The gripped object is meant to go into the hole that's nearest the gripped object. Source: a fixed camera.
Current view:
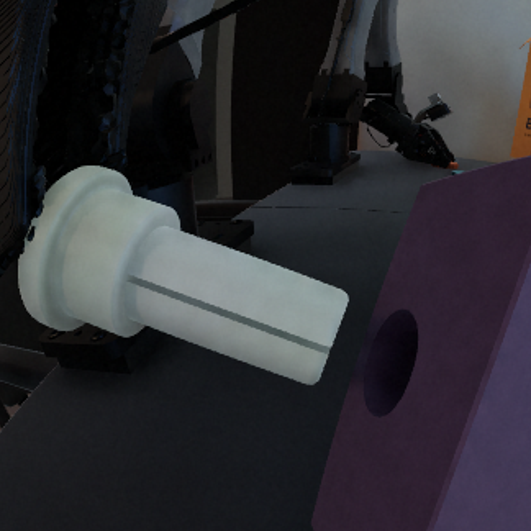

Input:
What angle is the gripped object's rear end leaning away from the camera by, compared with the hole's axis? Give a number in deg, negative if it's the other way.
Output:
15
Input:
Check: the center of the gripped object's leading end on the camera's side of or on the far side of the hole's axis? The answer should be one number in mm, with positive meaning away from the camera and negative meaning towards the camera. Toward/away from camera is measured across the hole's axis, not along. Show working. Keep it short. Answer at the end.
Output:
Leading end at [332, 340], hole at [387, 362]
Gap along the axis ≈ 14.9 mm
Pushed straight in, it lands at [415, 363]
Its miss has a component of 26.4 px towards the camera
Scale that way ≈ 2.48 px/mm
Offset = 26.4 / 2.48 = 10.6 mm
So: -10.6
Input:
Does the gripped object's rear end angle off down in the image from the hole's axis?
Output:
No
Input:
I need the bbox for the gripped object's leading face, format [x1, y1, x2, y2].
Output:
[315, 293, 351, 387]
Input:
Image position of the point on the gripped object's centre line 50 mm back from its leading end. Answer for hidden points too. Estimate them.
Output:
[68, 244]
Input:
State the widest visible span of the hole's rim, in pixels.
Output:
111 px
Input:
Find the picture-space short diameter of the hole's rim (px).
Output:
47 px
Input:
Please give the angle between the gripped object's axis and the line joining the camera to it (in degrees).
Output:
89 degrees
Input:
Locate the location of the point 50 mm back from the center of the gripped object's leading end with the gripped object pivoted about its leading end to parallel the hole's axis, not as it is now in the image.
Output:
[23, 257]
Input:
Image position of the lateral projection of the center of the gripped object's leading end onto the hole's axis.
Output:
[314, 341]
